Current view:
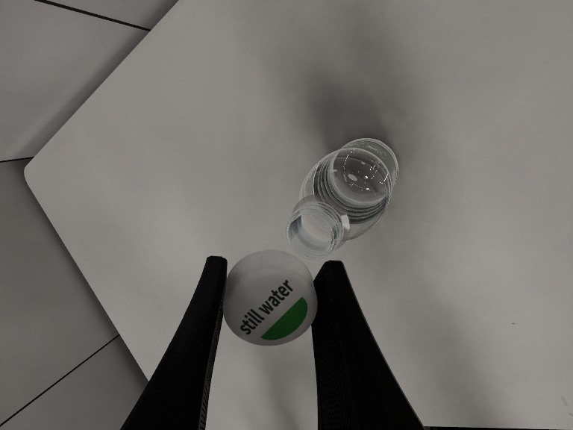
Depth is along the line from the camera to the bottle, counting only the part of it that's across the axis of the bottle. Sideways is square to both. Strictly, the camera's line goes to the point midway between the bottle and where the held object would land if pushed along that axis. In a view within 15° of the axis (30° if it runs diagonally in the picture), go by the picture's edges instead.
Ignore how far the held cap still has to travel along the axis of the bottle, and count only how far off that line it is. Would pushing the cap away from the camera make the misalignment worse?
Yes

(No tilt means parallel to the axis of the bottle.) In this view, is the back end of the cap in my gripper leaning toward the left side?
No

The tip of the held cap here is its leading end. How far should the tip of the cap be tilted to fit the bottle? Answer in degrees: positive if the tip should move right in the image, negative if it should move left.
+22.6°
